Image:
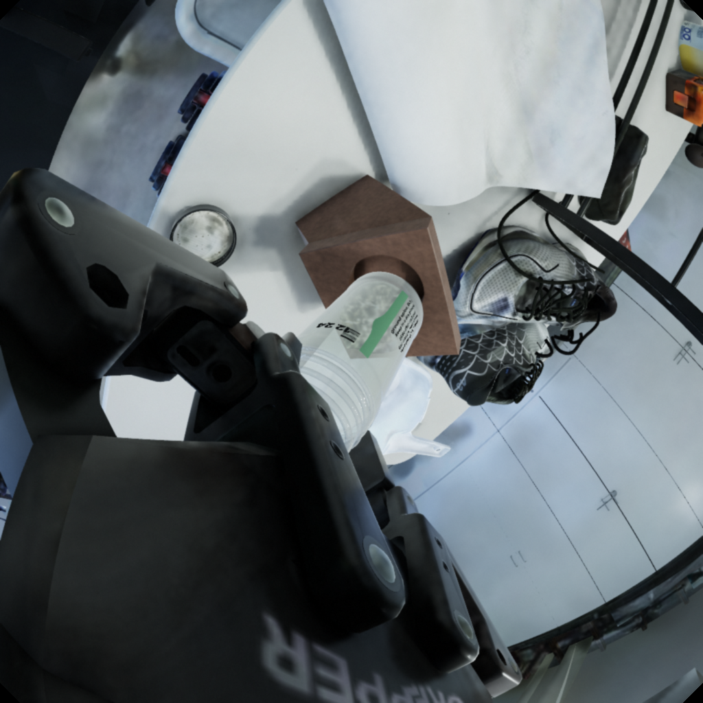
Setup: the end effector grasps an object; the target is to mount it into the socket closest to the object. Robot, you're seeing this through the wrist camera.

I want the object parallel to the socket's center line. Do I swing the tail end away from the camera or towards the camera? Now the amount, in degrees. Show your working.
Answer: If it were straight, the object would be seen about 40° from end-on
It's seen about 32° from end-on
Its tail end leans 40 - 32 = 8° towards the camera, so its leading end points away from the camera
Answer: 8° away
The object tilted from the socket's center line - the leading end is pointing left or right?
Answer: right
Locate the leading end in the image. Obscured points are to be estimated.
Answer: [384, 308]
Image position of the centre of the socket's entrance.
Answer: [385, 289]
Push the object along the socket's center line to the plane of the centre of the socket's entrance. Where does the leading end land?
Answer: [391, 292]
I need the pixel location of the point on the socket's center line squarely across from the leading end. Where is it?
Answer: [378, 305]
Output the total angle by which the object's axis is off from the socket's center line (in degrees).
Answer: 11
